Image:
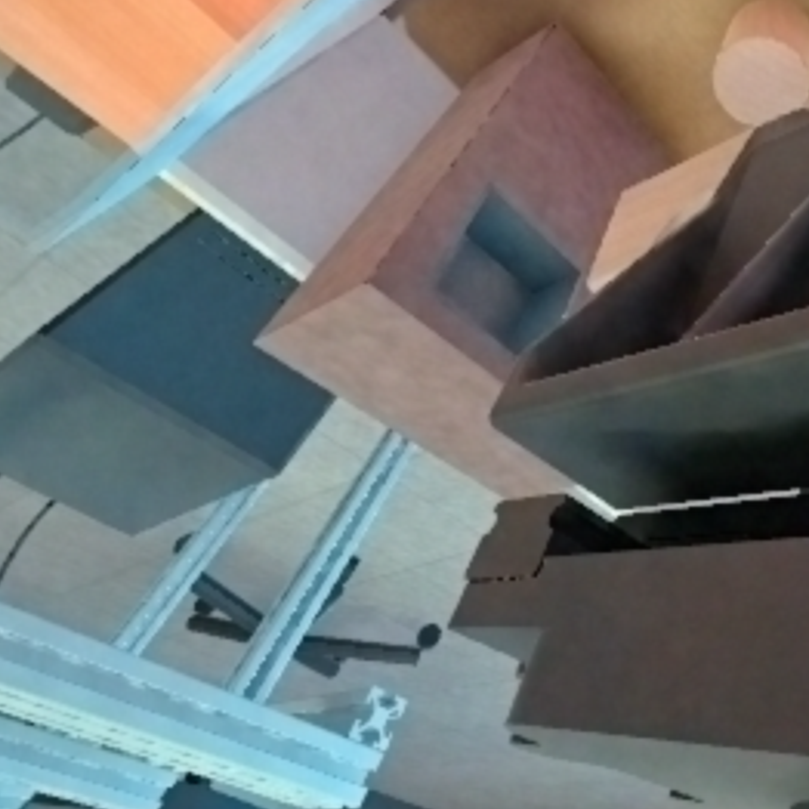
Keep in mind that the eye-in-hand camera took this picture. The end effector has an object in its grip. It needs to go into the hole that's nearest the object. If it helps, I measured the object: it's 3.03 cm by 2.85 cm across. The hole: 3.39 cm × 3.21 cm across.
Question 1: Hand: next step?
Shift the object 1.20 cm toward the top of the picture and 0.21 cm toward the viewer. Then guide it straight in.
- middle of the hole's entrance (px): x=515, y=278
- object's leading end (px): x=645, y=277
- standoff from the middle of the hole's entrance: 3.20 cm
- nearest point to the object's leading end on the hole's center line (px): x=617, y=230
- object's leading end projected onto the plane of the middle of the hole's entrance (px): x=542, y=321
